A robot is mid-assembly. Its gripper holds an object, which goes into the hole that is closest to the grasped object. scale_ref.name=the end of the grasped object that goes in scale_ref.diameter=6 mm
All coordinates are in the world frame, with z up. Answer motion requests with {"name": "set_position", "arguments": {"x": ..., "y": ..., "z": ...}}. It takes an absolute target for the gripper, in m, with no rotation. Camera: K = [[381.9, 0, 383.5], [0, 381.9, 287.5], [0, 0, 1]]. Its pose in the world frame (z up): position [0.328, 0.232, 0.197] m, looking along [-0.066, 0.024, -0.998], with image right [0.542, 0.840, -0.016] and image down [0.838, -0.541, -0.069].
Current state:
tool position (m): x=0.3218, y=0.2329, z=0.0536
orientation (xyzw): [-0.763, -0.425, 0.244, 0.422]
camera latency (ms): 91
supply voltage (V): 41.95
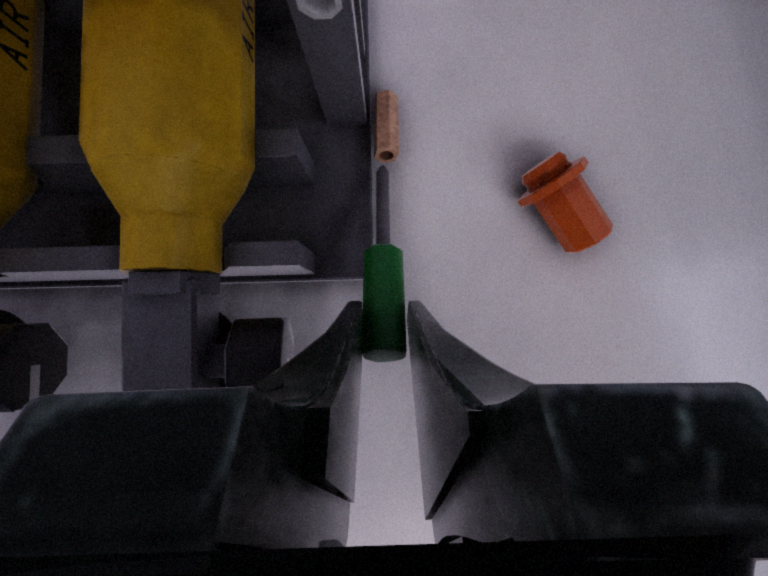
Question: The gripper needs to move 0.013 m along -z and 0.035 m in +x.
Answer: {"name": "set_position", "arguments": {"x": 0.3568, "y": 0.2329, "z": 0.0406}}
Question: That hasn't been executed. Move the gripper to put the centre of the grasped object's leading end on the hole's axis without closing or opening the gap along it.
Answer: {"name": "set_position", "arguments": {"x": 0.3224, "y": 0.2347, "z": 0.0554}}
